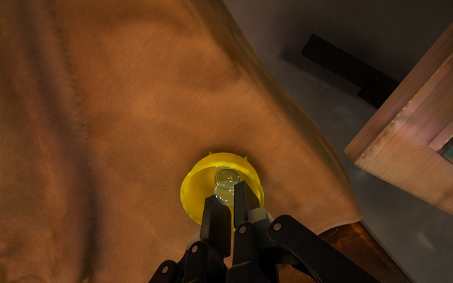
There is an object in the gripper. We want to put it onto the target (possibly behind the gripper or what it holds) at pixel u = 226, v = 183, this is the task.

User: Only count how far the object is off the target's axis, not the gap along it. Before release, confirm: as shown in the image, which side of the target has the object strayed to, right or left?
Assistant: Right

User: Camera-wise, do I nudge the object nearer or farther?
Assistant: farther
